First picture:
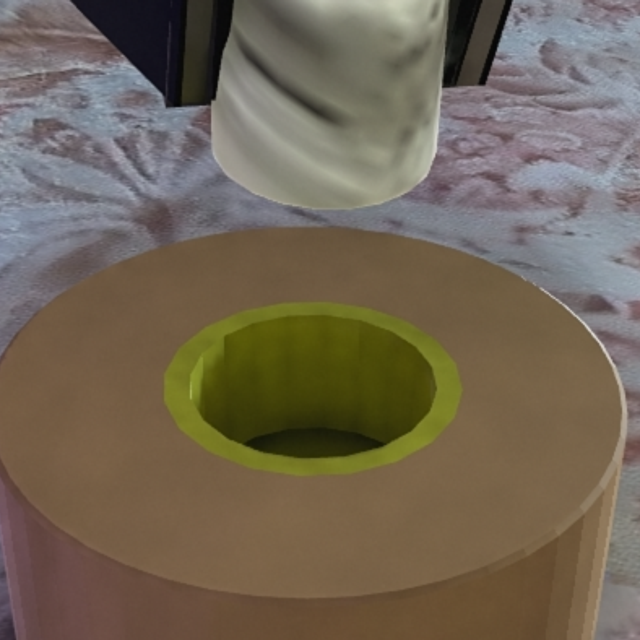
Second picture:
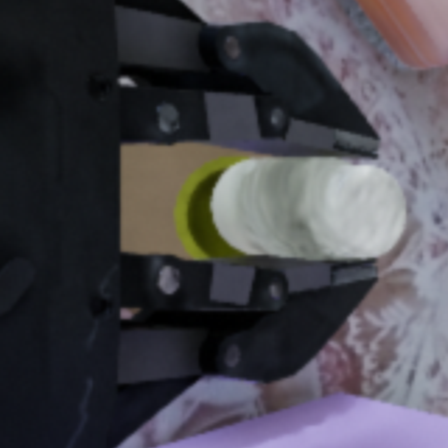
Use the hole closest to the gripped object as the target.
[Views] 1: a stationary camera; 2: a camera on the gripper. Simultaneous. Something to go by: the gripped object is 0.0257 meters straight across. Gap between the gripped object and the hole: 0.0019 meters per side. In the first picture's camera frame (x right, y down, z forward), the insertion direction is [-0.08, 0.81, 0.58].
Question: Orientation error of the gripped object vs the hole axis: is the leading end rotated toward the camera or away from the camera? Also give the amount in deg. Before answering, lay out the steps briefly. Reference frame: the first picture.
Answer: If it were straight, the gripped object would be seen about 63° from end-on
It's seen about 61° from end-on
Its rear end leans 63 - 61 = 2° toward the camera, so its leading end points away from the camera
Answer: Away, 2°
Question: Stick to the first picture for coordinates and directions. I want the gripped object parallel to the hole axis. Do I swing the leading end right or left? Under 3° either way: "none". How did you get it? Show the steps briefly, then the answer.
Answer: Leading end at (323, 158)
10 mm back along its center line: (326, 80)
If it were straight, that would be at (324, 78)
The difference has a component of 1.9 px right
At about 8.93 px/mm, that's 1.9 / 8.93 = 0.2 mm
Its rear end leans asin(0.2 / 10) = 1° that way, so its leading end points left
Answer: none
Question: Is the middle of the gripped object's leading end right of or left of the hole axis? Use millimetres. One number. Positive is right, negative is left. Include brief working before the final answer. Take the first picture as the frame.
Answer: Leading end at (323, 158), hole at (314, 382)
Gap along the axis ≈ 25.1 mm
Pushed straight in, it lands at (322, 336)
Its miss has a component of 7.4 px right
Scale that way ≈ 8.14 px/mm
Offset = 7.4 / 8.14 = 0.9 mm
Answer: 0.9
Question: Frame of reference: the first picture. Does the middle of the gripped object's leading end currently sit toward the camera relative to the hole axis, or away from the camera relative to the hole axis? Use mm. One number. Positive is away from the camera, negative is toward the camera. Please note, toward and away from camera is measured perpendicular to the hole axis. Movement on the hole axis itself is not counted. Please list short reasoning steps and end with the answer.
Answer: The first picture: leading end at (323, 158), hole at (314, 382)
The second picture: leading end at (258, 206), hole at (240, 216)
Let g be the gap along the axis, d the offset away from the first picture's camera, and s the offset to the right in the first picture
s ≈ 0.9 mm
In the first picture it looks 26.1 mm out along the axis: 0.81 g + 0.58 d = 26.1
In the second picture it looks 3.9 mm out along the axis: 0.49 g - 0.86 d + 0.17 s = 3.9
Solving: g = 25.1 mm, d = 9.9 mm
Answer: 9.9
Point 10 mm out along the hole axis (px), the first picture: (314, 312)
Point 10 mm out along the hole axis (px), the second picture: (259, 217)
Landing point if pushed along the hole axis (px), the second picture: (207, 203)
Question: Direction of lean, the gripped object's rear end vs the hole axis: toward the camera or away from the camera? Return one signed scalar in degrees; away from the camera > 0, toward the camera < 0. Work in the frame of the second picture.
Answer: 2
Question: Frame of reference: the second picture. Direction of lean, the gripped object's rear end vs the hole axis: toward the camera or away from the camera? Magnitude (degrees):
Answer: Away, 2°
